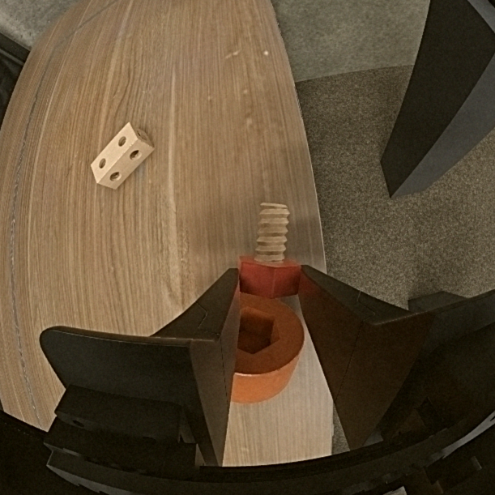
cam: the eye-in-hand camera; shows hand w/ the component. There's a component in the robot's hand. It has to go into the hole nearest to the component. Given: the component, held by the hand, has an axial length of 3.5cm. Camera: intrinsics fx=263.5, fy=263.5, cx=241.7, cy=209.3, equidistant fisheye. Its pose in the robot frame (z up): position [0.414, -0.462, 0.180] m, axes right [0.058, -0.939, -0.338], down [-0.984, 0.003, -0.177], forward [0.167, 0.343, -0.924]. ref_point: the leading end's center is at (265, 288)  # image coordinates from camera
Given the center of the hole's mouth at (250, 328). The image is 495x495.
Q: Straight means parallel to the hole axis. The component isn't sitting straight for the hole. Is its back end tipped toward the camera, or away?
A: Away
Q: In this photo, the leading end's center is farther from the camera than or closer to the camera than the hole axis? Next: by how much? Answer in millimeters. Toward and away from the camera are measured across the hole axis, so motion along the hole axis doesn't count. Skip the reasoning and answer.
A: Closer, 5.7 mm
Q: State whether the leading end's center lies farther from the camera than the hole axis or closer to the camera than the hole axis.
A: Closer
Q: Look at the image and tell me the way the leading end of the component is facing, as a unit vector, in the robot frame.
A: [-0.99, 0.10, -0.13]
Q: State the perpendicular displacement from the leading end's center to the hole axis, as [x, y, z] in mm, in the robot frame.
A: [3.5, 5.6, -3.4]
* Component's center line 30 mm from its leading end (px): (273, 217)
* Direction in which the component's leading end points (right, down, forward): [-0.10, 0.99, -0.01]
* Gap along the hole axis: 33.7 mm
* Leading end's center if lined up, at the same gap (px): (255, 279)
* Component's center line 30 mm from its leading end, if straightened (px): (274, 225)
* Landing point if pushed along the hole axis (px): (258, 338)
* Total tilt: 25.2°
